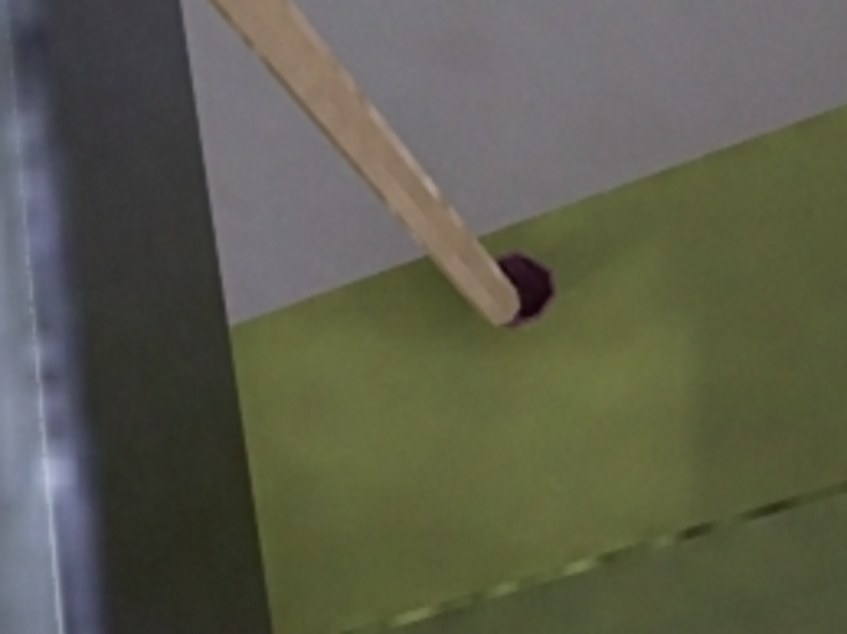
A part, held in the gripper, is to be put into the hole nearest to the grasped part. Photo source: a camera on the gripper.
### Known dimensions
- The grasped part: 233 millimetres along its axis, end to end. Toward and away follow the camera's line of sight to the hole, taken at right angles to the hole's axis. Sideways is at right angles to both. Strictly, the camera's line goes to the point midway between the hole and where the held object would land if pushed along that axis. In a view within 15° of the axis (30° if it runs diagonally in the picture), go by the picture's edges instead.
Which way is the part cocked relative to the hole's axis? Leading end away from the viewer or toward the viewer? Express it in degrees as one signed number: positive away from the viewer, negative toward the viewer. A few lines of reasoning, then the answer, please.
If it were straight, the part would be seen about 41° from end-on
It's seen about 32° from end-on
Its tail end leans 41 - 32 = 9° toward the viewer, so its leading end points away from the viewer
Final answer: 9
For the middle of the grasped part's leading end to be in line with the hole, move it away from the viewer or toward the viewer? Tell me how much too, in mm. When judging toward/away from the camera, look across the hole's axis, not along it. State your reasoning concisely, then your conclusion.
Leading end at (499, 300), hole at (520, 286)
Gap along the axis ≈ 1.4 mm
Pushed straight in, it lands at (505, 307)
Its miss has a component of 5.8 px toward the viewer
Scale that way ≈ 7.65 px/mm
Offset = 5.8 / 7.65 = 0.8 mm
Final answer: away, 0.8 mm
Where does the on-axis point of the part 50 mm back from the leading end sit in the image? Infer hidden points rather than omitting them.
(299, 56)
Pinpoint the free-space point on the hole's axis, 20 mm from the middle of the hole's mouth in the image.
(433, 178)
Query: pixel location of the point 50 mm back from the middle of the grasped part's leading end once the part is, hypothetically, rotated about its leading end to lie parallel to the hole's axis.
(262, 9)
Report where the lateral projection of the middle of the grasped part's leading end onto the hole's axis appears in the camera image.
(514, 279)
